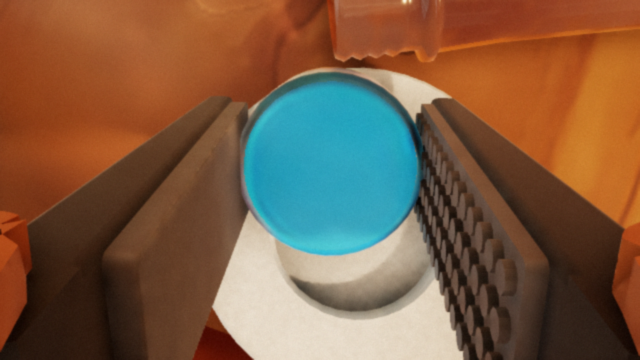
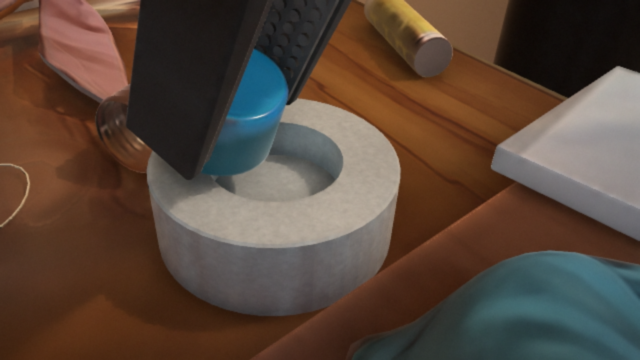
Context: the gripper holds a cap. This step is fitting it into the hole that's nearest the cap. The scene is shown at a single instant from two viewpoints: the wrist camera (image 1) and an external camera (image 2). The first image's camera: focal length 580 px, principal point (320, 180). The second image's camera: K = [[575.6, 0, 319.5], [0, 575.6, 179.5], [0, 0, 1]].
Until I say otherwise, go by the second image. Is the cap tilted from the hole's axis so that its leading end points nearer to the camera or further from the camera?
Further
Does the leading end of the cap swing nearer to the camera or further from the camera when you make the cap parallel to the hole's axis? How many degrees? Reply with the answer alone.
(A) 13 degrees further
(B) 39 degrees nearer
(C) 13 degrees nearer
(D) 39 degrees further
C
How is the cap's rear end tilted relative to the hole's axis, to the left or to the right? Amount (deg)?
13 degrees right
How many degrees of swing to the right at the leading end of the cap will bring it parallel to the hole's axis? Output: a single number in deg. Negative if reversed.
13
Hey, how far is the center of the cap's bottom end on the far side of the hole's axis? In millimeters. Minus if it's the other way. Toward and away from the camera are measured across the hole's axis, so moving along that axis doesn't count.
5.7
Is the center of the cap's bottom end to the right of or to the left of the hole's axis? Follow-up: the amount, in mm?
16.5 mm left
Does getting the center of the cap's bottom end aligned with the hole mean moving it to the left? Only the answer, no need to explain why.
No
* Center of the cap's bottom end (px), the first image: (331, 147)
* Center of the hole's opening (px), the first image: (358, 228)
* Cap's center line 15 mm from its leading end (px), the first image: (330, 162)
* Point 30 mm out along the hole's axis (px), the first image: (370, 228)
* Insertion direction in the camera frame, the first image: [0.00, 0.09, 1.00]
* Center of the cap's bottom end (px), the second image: (214, 132)
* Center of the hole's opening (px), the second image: (275, 158)
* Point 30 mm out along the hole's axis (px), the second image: (274, 59)
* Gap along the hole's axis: 5.6 mm
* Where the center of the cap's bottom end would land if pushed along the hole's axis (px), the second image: (215, 148)
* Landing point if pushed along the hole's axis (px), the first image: (330, 151)
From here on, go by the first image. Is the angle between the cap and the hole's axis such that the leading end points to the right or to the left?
Right
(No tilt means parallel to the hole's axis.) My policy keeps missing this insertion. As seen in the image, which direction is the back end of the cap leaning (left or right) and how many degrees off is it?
Left, 2 degrees
